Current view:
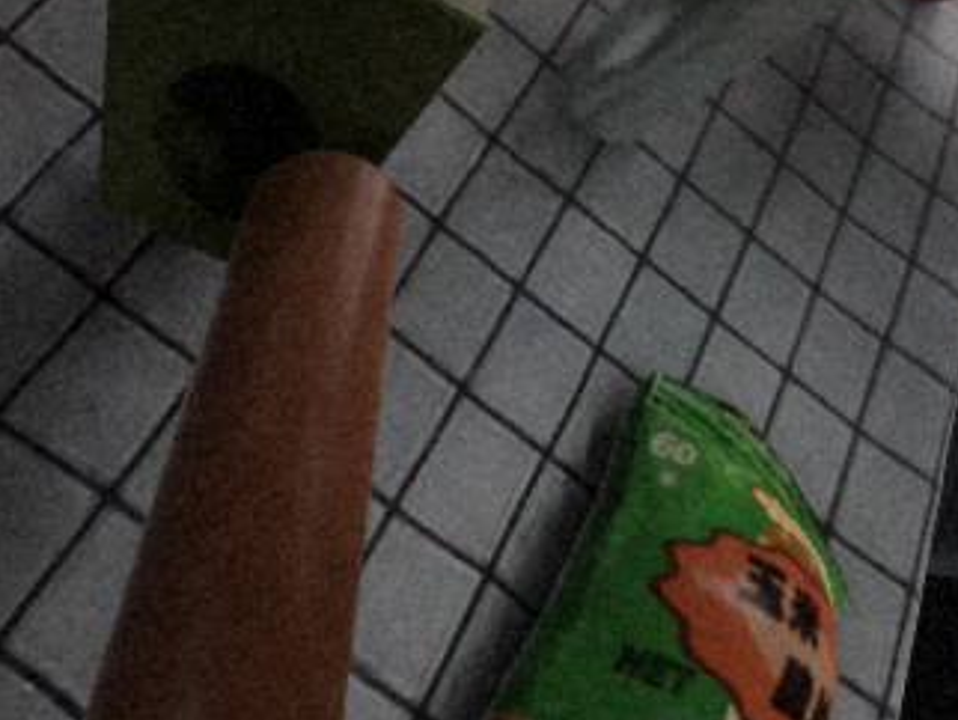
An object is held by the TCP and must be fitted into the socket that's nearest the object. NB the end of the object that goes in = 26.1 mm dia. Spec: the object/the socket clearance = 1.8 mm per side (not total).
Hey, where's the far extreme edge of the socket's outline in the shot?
[224, 217]

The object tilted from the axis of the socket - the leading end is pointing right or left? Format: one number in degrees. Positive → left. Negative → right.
0.3

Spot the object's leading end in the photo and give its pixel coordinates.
[322, 216]

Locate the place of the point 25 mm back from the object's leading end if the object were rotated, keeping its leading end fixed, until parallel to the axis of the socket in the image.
[294, 337]

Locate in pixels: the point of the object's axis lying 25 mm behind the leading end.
[295, 337]

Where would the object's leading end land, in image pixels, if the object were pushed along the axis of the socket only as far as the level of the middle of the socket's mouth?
[329, 186]

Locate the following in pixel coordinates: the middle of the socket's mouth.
[235, 155]

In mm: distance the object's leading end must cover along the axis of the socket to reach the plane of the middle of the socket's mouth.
8 mm

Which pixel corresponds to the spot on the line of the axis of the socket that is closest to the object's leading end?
[224, 184]
